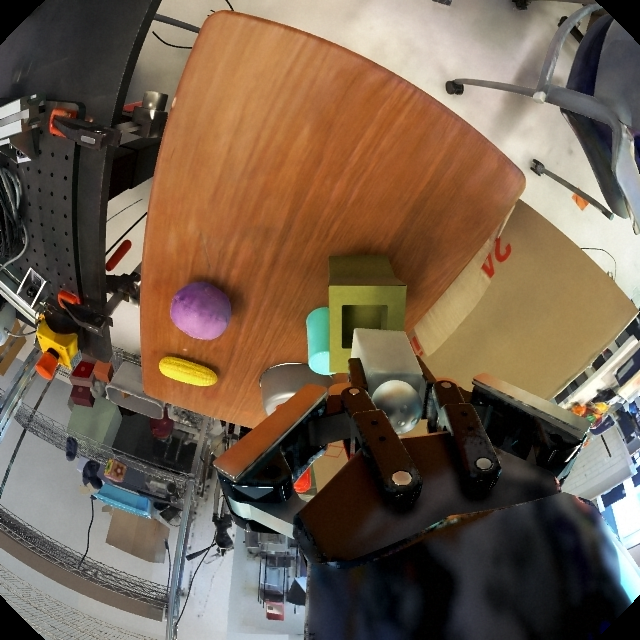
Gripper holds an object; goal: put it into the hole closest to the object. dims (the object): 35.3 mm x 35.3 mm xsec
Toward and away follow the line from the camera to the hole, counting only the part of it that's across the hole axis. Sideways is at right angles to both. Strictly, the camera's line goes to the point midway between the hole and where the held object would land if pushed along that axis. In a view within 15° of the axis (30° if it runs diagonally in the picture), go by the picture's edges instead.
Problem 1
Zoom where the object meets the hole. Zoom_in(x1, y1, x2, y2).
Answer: zoom_in(260, 250, 450, 440)
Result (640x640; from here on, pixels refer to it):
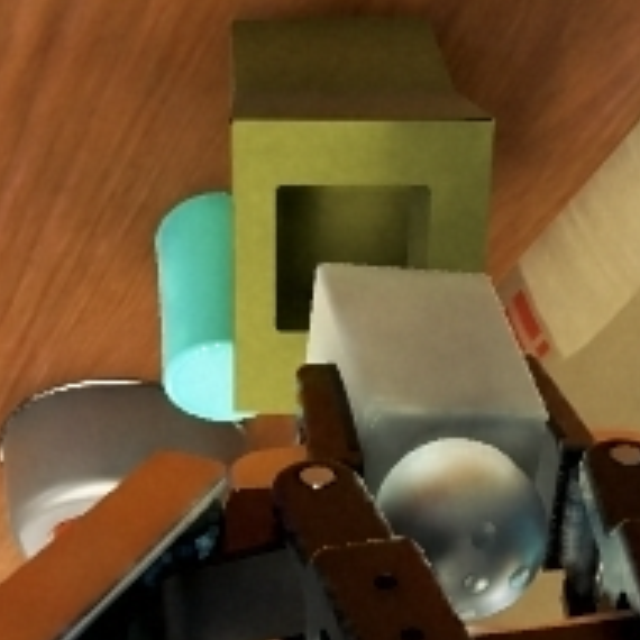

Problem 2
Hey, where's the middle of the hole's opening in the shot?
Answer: (352, 260)

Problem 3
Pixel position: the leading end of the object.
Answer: (393, 348)

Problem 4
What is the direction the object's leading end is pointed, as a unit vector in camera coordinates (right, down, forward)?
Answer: [0.03, -0.29, 0.96]

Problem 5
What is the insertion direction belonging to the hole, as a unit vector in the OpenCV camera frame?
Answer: [0.05, -0.28, 0.96]

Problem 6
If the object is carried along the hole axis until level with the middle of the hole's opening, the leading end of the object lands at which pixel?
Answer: (373, 290)

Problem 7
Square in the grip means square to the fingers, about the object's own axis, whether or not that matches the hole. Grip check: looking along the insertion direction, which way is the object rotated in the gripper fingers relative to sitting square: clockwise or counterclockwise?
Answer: Clockwise

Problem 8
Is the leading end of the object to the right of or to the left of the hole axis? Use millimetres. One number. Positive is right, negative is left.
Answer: +2

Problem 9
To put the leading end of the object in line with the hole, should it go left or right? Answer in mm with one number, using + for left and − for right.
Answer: +2

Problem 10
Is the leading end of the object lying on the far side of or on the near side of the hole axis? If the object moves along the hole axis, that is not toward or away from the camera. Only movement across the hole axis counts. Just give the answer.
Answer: Far side

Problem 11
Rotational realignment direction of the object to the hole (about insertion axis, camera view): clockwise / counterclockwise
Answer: counterclockwise

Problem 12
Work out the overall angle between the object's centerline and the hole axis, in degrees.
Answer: 1
